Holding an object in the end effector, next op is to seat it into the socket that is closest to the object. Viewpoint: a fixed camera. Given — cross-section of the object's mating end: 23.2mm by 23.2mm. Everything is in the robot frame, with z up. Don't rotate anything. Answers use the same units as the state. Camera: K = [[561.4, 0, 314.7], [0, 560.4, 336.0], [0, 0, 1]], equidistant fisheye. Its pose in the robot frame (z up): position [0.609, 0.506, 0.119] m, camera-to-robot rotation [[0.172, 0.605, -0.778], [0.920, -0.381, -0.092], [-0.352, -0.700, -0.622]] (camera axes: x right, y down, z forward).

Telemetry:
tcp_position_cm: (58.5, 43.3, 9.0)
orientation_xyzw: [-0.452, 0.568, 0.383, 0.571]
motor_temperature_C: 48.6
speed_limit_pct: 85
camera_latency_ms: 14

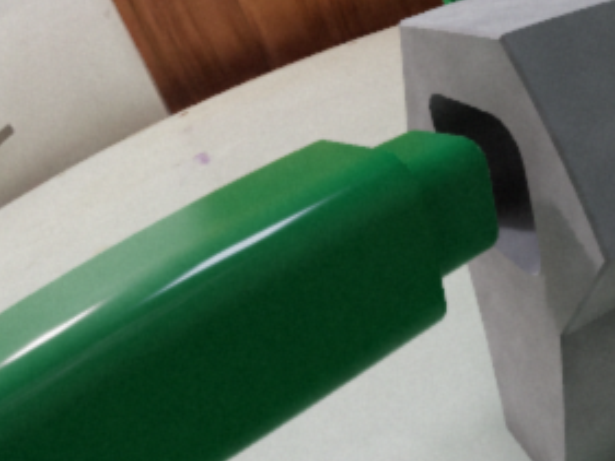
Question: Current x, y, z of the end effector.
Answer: (58.5, 43.3, 9.0)
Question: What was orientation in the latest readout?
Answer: [-0.452, 0.568, 0.383, 0.571]
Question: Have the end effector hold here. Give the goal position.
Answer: (58.5, 43.3, 9.0)
